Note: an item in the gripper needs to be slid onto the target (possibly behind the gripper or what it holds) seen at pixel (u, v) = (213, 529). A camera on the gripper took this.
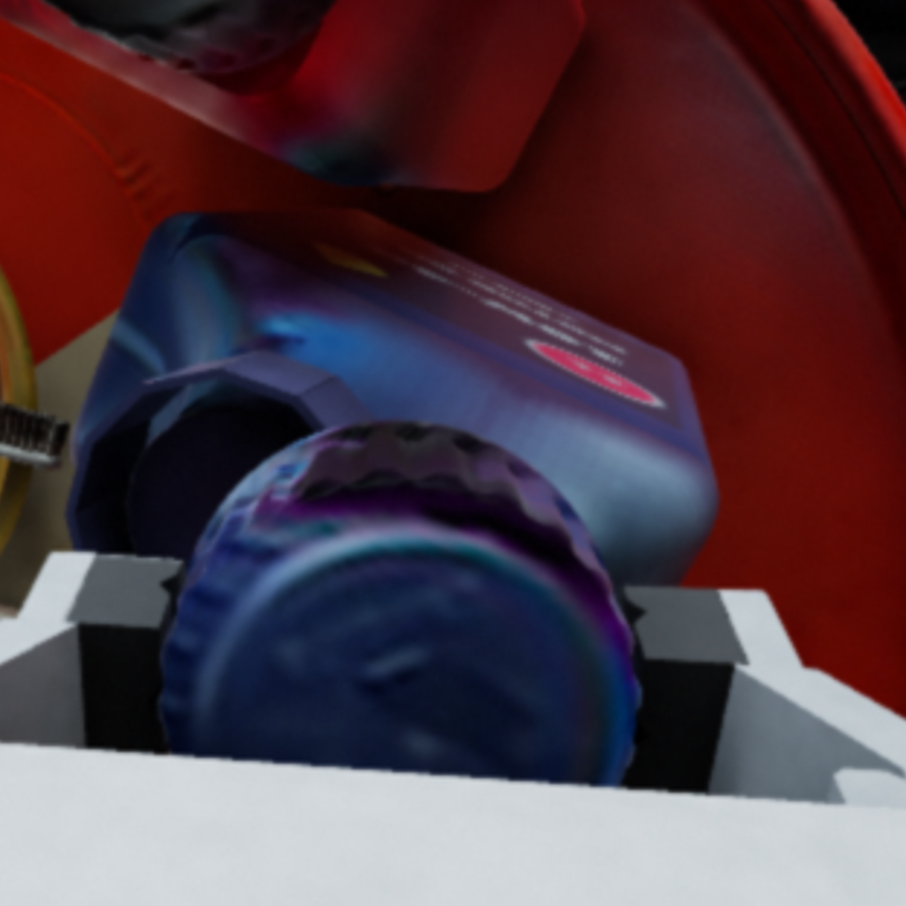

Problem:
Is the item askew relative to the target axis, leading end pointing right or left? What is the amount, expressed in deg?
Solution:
11 degrees left
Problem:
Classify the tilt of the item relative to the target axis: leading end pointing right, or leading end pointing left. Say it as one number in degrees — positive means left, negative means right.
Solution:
11
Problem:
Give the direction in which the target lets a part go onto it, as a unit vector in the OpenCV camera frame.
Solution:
[0.30, -0.24, 0.92]
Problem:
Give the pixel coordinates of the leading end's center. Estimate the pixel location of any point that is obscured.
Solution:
(392, 631)
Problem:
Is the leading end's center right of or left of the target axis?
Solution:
right
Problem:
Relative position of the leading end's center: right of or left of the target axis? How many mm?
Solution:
27.5 mm right
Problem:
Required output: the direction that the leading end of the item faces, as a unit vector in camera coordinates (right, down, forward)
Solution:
[0.12, -0.23, 0.97]
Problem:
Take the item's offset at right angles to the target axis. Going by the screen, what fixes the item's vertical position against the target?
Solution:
Bring it higher
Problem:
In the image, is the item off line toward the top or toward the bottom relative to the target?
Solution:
Toward the bottom
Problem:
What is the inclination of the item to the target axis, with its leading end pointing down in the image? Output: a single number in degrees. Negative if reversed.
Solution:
1
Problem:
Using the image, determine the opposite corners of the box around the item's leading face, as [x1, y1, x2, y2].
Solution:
[181, 419, 610, 828]
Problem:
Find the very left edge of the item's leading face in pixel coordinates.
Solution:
(181, 623)
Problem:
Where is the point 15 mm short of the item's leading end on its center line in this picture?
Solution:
(393, 674)
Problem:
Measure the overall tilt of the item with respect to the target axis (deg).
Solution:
11
